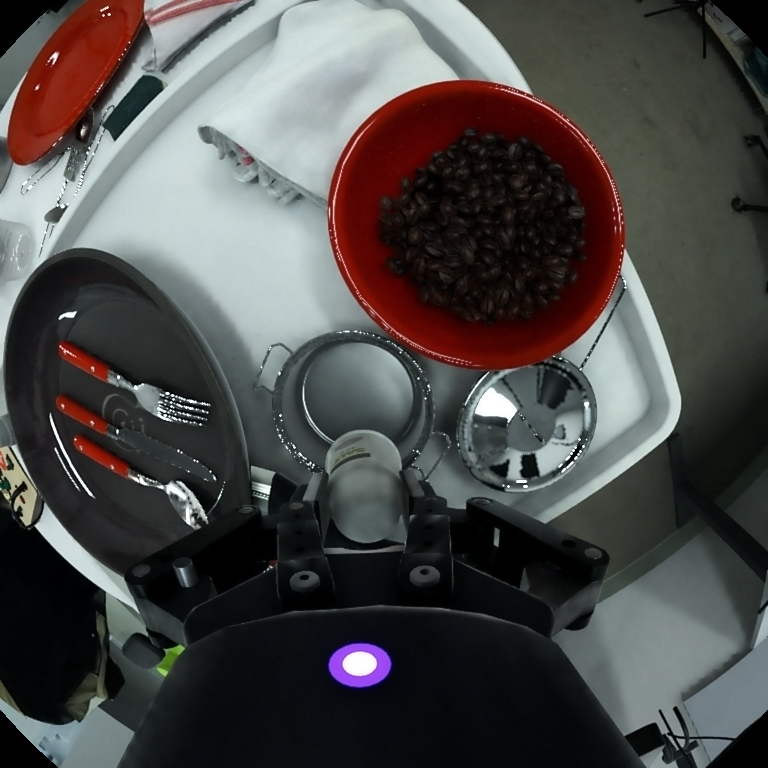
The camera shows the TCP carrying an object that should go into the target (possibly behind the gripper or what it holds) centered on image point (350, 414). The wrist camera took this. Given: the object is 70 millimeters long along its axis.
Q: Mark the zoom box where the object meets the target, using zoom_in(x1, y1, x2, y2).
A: zoom_in(120, 190, 550, 620)
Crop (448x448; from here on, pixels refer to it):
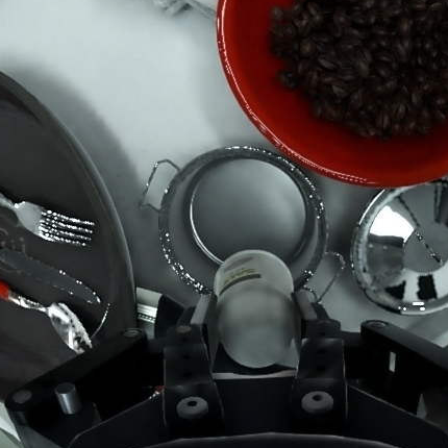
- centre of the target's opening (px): (240, 233)
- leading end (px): (253, 287)
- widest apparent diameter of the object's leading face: 79 px
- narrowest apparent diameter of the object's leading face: 74 px
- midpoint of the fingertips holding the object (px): (255, 309)
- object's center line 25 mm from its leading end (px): (254, 302)
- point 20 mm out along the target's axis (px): (234, 246)
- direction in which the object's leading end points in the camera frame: [-0.08, -0.09, 0.99]
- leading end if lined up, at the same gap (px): (238, 237)
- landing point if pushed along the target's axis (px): (254, 282)
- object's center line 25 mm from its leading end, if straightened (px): (248, 310)
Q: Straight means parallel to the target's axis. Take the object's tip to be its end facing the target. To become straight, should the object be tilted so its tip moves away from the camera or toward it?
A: It should be tilted so its tip moves toward the camera.
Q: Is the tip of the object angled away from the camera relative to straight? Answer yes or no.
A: yes
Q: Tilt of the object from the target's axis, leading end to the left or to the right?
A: left
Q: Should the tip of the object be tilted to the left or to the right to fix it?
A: The tip should be tilted to the right.
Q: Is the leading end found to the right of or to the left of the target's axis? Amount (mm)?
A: 16.7 mm right
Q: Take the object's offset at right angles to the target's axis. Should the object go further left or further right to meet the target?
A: left
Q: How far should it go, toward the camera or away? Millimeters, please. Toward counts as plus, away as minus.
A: +27.1 mm
